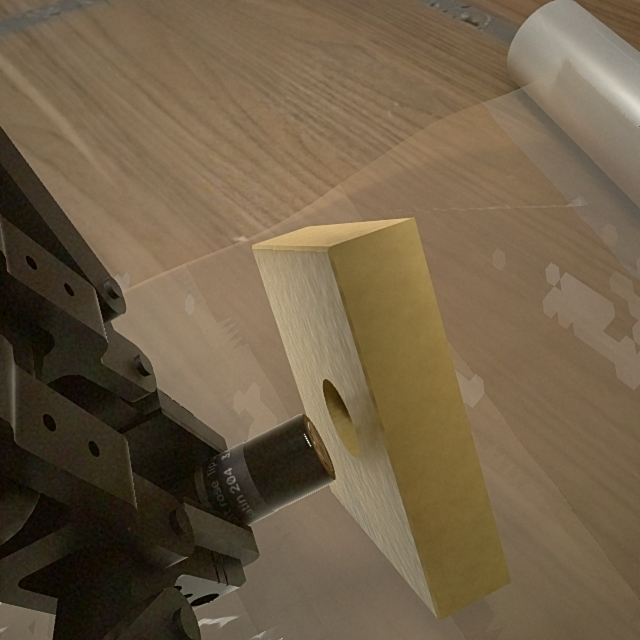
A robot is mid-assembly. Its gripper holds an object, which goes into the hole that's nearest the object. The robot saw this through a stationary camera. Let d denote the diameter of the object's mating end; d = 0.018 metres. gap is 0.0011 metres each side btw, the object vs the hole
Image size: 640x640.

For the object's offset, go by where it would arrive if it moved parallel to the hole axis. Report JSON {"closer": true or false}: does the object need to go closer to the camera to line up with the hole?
{"closer": true}
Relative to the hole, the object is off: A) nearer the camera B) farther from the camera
B
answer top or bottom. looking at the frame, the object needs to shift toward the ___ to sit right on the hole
top
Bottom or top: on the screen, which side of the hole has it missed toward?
bottom
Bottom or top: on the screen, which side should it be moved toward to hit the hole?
top
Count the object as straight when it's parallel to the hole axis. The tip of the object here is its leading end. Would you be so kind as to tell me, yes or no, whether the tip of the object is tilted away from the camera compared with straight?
No
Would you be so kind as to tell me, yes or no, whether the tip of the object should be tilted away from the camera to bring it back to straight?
Yes
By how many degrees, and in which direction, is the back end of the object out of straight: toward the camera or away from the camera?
19°, away from the camera
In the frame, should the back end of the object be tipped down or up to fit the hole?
up
